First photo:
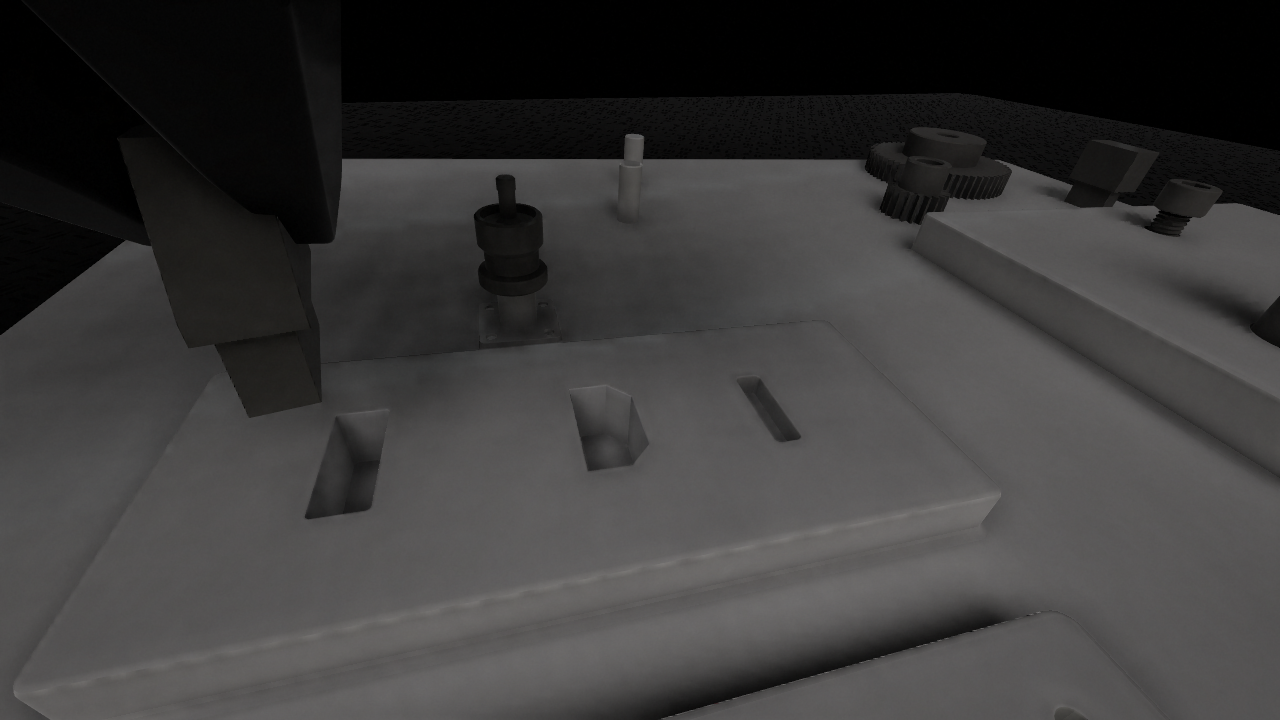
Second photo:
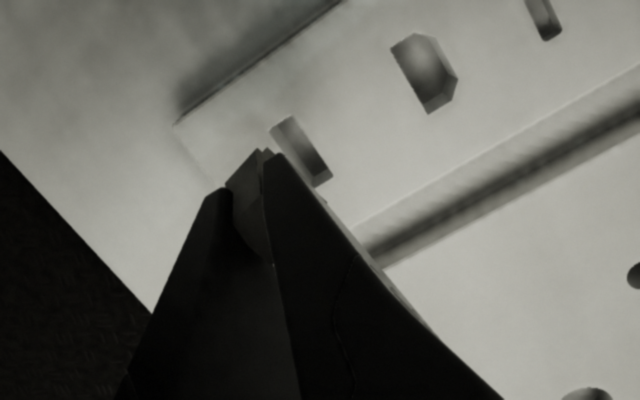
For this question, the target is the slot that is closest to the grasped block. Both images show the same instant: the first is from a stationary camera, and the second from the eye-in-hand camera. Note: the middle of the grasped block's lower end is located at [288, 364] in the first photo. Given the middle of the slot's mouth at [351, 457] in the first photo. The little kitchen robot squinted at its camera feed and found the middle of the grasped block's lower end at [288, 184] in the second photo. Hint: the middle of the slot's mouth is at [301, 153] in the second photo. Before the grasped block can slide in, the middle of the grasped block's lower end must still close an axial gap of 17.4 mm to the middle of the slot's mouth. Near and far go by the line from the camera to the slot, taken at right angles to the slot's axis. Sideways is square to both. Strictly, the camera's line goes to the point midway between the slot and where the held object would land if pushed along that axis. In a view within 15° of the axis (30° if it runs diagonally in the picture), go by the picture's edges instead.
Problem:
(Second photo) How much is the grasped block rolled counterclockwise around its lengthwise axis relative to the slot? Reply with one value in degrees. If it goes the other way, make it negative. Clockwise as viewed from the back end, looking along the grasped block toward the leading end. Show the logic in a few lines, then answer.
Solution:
Across its leading end, its midline runs from [257, 157] to [317, 211]
Matched to the slot, that would run from [264, 151] to [310, 217]
So it's rolled about 13° counterclockwise
Answer: 13
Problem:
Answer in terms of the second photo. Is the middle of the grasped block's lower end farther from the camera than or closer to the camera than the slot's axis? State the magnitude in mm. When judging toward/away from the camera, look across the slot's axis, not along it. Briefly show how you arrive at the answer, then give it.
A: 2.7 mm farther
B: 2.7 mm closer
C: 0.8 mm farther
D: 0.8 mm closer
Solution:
The second photo: leading end at [288, 184], slot at [301, 153]
The first photo: leading end at [288, 364], slot at [351, 457]
Let g be the gap along the axis, d the offset away from the second photo's camera, and s the offset to the right in the second photo
s ≈ -0.4 mm
In the second photo it looks 7.6 mm out along the axis: 0.29 g + 0.96 d + 0.01 s = 7.6
In the first photo it looks 12.7 mm out along the axis: 0.74 g - 0.17 d - 0.65 s = 12.7
Solving: g = 17.4 mm, d = 2.7 mm
Answer: A
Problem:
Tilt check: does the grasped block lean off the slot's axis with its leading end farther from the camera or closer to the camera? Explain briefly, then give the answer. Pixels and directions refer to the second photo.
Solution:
If it were straight, the grasped block would be seen about 21° from end-on
It's seen about 20° from end-on
Its back end leans 21 - 20 = 1° closer to the camera, so its leading end points farther from the camera
Answer: farther
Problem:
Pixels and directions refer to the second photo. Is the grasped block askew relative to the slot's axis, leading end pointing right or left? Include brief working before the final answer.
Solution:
Leading end at [288, 184]
20 mm back along its center line: [271, 217]
If it were straight, that would be at [274, 221]
The difference has a component of 4.3 px left
At about 5.44 px/mm, that's 4.3 / 5.44 = 0.8 mm
Its back end leans asin(0.8 / 20) = 2° that way, so its leading end points right
Answer: right
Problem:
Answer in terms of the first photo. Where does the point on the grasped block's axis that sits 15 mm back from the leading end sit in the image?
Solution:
[241, 242]
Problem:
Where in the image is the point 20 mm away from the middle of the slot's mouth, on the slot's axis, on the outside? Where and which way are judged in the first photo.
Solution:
[306, 339]
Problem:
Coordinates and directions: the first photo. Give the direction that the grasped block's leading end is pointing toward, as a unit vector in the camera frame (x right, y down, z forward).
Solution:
[-0.06, 0.84, 0.55]
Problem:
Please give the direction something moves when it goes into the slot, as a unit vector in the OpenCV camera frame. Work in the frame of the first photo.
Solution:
[-0.07, 0.81, 0.59]
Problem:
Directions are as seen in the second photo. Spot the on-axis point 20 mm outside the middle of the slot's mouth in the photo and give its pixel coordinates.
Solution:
[292, 179]
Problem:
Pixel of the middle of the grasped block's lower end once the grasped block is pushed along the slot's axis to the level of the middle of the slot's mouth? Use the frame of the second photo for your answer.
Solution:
[296, 162]
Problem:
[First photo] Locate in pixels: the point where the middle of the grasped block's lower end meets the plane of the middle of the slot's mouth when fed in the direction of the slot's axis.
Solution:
[331, 466]
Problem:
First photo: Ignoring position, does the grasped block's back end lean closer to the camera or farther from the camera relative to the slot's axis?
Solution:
farther
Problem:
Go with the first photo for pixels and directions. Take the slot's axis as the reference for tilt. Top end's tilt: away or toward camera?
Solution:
away
